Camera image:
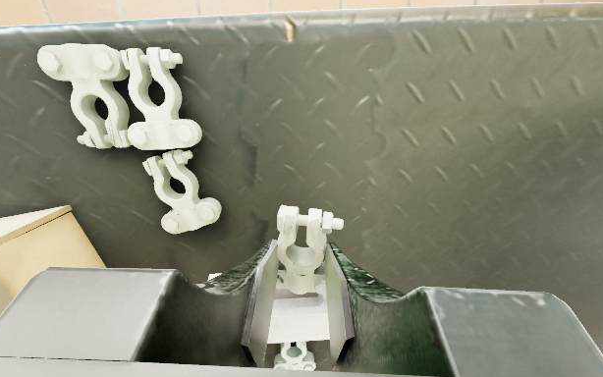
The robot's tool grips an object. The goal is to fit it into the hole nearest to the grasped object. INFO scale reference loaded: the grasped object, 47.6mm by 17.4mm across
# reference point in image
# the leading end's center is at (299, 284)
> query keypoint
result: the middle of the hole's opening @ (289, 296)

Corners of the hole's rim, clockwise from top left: (255, 287), (321, 283), (324, 305), (254, 310)
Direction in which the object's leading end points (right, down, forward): [-0.03, 0.79, 0.62]
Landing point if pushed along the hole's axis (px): (299, 297)
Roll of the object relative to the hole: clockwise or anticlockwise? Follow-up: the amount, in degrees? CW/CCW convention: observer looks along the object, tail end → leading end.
Clockwise, 12 degrees
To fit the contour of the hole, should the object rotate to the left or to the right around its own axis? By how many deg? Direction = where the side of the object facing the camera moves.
Right, 12 degrees
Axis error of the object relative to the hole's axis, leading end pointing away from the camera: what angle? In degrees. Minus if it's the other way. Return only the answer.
-1
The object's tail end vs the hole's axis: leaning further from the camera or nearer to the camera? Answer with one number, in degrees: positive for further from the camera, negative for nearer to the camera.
1
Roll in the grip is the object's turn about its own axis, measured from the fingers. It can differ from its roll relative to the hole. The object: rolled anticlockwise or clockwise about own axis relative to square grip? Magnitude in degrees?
Clockwise, 6 degrees
